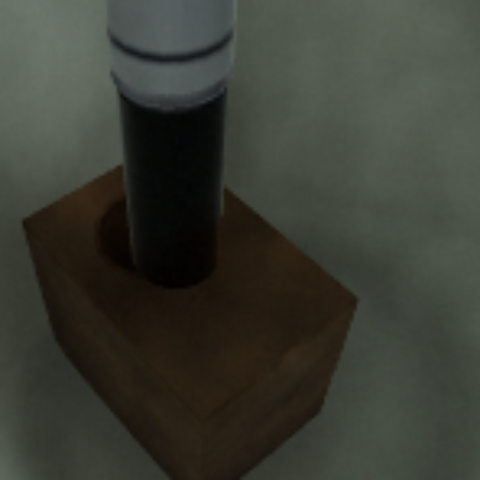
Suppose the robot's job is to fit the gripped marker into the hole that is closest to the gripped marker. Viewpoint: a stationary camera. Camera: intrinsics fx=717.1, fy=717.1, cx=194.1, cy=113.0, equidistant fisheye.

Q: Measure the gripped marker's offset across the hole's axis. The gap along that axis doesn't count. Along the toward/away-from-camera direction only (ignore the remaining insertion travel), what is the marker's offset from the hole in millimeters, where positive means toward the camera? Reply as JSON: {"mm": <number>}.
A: {"mm": 6.2}

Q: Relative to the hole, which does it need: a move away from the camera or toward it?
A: away

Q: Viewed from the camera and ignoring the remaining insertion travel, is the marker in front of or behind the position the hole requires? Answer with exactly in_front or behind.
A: in_front

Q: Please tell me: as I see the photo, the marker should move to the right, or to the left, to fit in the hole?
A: To the left

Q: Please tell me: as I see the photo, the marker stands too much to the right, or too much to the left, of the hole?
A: Too much to the right

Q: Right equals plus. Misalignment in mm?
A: 2.8 mm
